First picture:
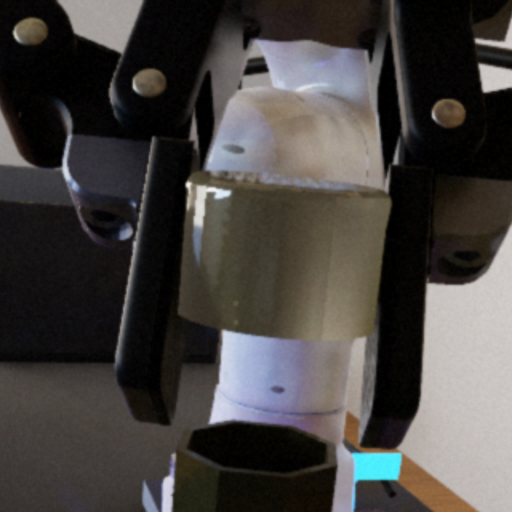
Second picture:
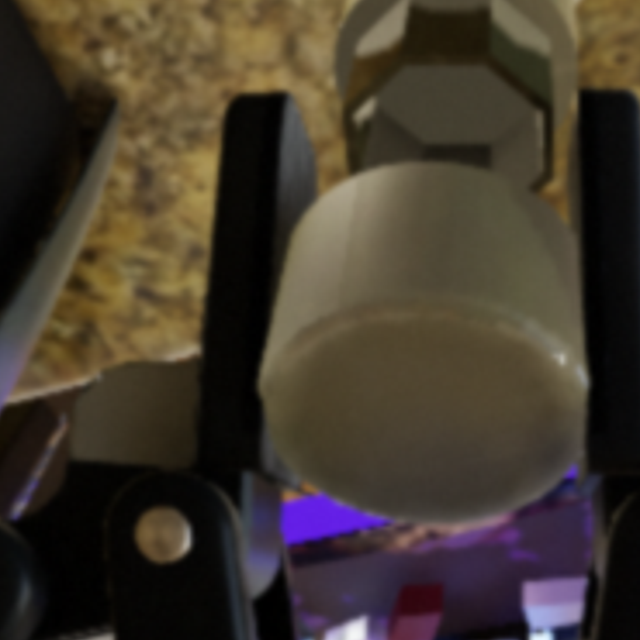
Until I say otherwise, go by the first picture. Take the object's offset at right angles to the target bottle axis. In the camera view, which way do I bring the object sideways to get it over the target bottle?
To the left

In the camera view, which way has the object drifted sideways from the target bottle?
To the right

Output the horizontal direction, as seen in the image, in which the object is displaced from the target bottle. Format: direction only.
right

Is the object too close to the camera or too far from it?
Too far

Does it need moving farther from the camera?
No.

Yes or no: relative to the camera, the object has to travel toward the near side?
Yes
